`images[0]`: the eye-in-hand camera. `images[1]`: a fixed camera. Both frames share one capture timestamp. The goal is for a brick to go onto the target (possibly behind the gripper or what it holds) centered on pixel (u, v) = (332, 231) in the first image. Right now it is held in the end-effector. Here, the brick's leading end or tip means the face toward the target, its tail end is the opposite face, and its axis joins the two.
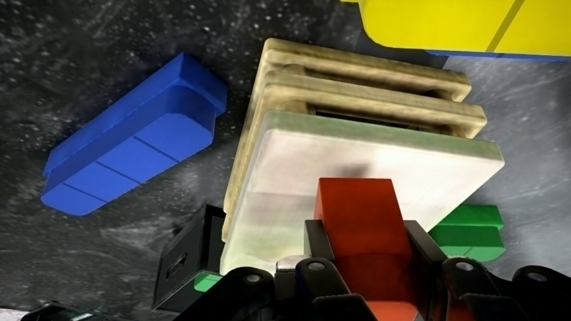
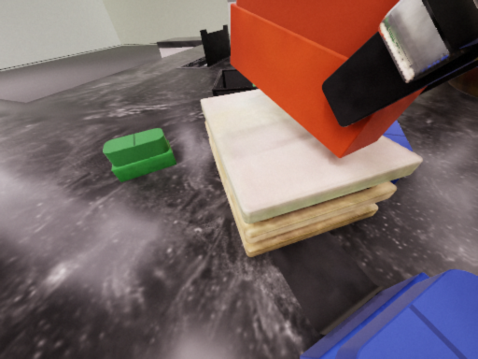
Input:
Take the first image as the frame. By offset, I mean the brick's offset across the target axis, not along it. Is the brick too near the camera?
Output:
Yes
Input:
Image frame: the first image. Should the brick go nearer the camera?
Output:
No
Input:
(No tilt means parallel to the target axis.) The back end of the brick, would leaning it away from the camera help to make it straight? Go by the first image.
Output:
Yes
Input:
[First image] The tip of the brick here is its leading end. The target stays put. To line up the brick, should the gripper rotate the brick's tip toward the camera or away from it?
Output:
Rotate the tip 11.2° toward the camera.
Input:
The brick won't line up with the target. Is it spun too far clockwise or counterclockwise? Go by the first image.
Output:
It's spun 11.4° too far counterclockwise.
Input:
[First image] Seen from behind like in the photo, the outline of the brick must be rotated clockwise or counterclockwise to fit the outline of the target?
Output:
clockwise
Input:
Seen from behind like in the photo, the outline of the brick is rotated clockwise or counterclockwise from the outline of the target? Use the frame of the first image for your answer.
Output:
counterclockwise
